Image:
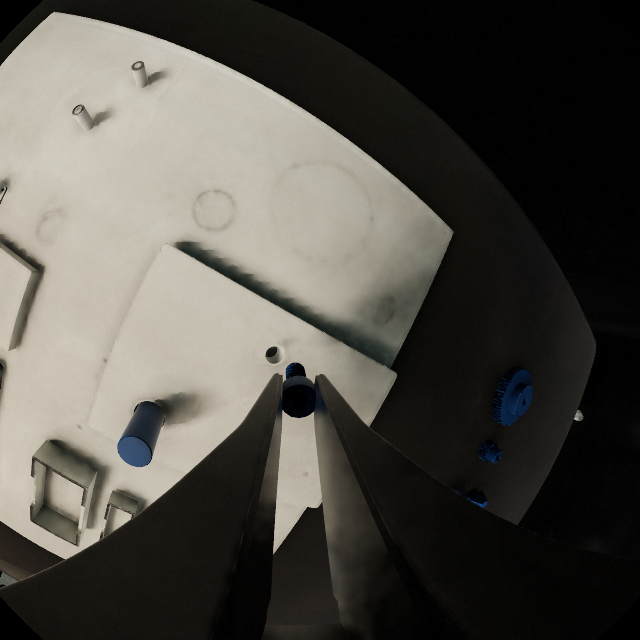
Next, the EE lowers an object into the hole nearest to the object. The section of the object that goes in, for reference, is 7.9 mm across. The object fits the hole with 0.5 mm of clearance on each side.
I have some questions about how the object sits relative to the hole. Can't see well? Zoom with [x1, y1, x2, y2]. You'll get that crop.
[250, 320, 350, 420]
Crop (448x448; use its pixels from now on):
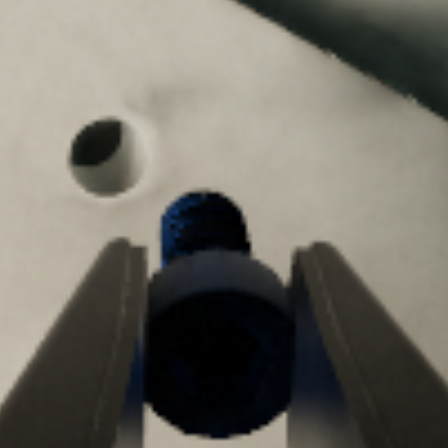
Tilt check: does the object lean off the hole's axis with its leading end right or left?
Right
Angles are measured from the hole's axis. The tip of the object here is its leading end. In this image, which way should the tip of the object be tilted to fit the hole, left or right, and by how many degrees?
Left, 12.7 degrees
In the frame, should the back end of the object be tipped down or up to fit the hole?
up
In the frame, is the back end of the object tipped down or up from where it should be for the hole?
down
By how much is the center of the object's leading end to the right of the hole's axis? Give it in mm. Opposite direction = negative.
2.6
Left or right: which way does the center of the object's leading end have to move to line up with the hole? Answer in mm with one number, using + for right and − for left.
-2.6
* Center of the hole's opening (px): [109, 157]
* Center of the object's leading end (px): [202, 228]
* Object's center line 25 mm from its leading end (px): [218, 350]
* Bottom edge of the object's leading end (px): [203, 268]
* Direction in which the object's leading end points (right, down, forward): [-0.13, -0.19, 0.97]
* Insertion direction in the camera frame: [-0.34, -0.12, 0.93]
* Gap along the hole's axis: 30.1 mm
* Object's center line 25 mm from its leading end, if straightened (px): [292, 322]
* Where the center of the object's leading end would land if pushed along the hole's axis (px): [131, 153]
